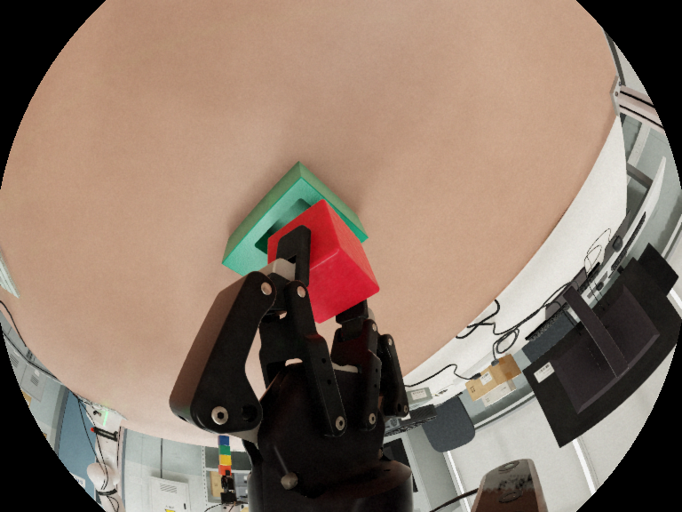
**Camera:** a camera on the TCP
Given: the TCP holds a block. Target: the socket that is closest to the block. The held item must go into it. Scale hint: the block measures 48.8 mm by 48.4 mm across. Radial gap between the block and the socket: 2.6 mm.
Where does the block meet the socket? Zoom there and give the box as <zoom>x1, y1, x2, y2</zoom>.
<zoom>210, 100, 420, 310</zoom>
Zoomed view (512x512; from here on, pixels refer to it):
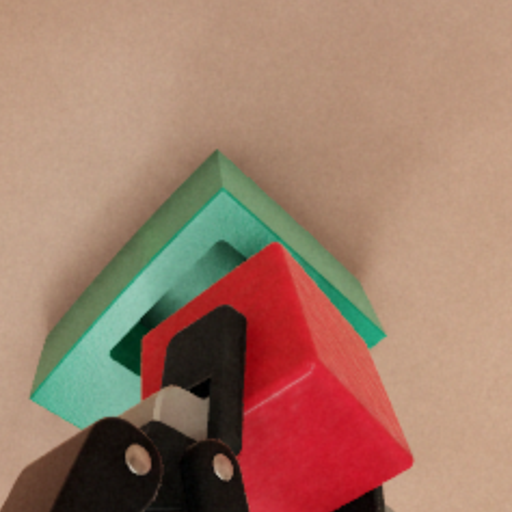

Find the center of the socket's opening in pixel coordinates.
(225, 346)

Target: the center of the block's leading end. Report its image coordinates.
(257, 339)

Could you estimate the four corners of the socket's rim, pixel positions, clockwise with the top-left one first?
(221, 237), (342, 339), (229, 432), (105, 355)

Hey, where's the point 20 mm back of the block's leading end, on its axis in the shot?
(267, 386)

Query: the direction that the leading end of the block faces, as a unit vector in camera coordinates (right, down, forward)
[-0.21, -0.68, 0.70]

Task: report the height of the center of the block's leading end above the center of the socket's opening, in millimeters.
11.4

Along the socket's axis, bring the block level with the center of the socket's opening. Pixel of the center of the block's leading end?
(253, 317)

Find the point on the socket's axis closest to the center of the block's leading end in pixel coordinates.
(227, 368)

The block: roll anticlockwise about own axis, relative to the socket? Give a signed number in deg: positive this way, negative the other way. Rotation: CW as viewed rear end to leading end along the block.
-7

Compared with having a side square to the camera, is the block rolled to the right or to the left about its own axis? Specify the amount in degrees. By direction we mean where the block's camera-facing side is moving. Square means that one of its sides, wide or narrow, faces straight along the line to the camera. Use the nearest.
28° left

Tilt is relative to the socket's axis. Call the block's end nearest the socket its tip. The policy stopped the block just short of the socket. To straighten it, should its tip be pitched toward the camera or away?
Its tip should be pitched away from the camera.

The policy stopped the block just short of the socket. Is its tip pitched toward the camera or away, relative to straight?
Its tip is pitched toward the camera.

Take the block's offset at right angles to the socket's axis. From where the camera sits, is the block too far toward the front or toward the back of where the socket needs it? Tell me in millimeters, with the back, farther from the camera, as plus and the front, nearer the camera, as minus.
-9.2 mm
